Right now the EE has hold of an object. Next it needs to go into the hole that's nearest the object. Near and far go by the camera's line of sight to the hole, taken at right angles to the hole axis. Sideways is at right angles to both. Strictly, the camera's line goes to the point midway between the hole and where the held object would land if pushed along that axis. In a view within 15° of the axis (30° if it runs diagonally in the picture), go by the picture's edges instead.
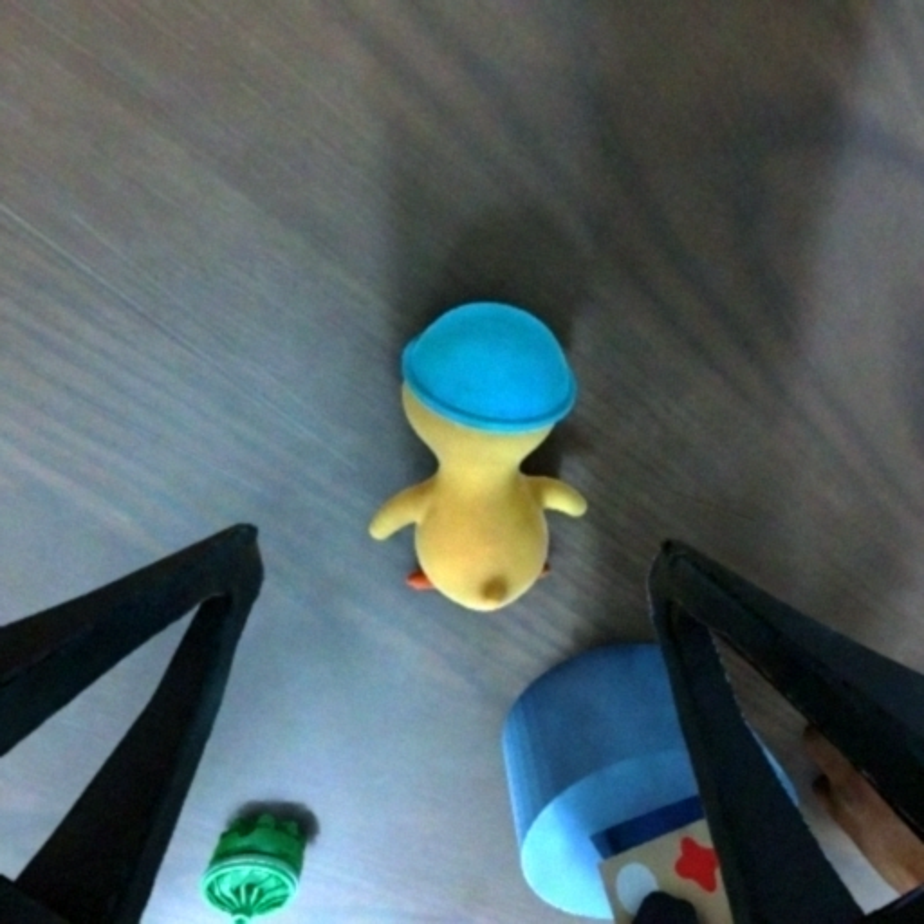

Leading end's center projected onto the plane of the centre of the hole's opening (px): (658, 845)
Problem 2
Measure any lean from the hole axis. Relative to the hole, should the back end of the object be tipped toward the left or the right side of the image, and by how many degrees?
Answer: Toward the left side, 3 degrees
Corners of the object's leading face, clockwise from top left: (595, 861), (706, 813), (734, 873), (631, 916)
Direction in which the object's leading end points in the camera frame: [-0.10, -0.34, 0.94]
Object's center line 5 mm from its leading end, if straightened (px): (673, 882)
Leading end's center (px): (667, 867)
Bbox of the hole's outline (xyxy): [586, 792, 729, 890]
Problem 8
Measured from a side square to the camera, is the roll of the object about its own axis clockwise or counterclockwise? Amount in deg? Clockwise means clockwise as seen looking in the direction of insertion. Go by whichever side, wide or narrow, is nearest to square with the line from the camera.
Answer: Counterclockwise, 3°
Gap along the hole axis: 0.0077 m
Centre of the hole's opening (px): (660, 844)
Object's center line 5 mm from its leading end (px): (673, 882)
